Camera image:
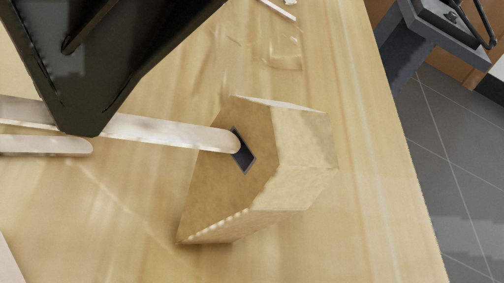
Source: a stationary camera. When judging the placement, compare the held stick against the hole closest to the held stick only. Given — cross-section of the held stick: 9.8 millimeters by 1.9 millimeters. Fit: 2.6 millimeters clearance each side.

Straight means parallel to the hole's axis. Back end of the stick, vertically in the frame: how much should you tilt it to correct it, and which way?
2.7°, down

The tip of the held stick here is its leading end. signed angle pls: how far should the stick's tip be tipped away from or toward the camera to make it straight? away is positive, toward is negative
+5.4°

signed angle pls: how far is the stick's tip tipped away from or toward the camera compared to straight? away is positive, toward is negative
-5.4°

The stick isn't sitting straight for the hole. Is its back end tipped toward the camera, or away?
Away

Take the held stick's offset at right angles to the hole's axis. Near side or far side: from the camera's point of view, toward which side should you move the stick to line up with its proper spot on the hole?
Far side

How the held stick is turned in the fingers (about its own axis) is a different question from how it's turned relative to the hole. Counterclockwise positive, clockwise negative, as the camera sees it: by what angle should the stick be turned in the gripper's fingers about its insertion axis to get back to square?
5.6°

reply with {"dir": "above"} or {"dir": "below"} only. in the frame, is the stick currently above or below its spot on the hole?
{"dir": "above"}

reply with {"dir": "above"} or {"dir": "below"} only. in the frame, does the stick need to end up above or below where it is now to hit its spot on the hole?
{"dir": "below"}

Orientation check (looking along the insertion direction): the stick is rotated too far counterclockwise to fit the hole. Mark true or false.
False

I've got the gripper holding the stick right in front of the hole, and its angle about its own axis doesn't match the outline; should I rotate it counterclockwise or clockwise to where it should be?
Rotate it 5.8° counterclockwise.

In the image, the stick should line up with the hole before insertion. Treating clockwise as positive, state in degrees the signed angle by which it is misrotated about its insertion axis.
+5.8°
